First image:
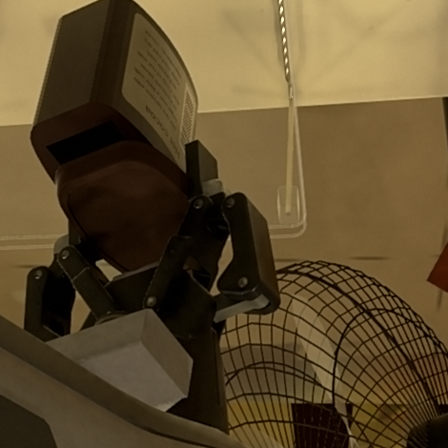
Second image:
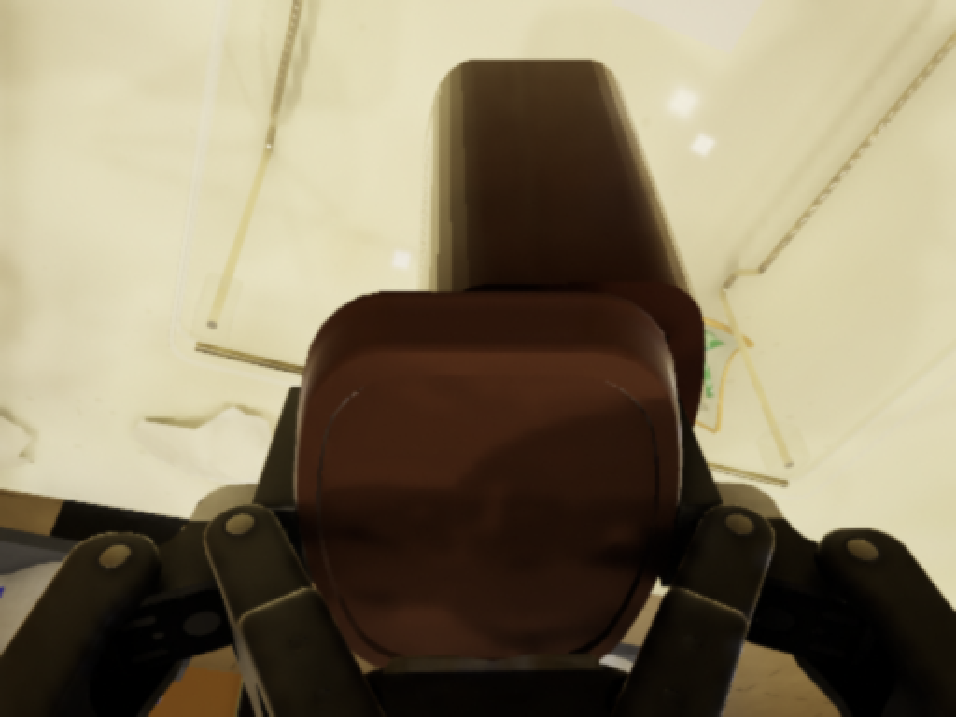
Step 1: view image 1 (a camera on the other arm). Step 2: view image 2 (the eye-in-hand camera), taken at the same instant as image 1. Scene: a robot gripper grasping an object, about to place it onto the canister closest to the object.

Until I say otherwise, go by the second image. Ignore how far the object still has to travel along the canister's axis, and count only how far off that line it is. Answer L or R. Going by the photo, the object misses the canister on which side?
L
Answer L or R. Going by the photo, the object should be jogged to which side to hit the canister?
R
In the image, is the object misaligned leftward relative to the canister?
Yes
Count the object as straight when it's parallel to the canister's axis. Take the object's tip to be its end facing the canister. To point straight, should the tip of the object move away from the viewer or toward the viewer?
toward
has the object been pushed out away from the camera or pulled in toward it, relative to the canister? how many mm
pulled in toward the camera, 13.3 mm
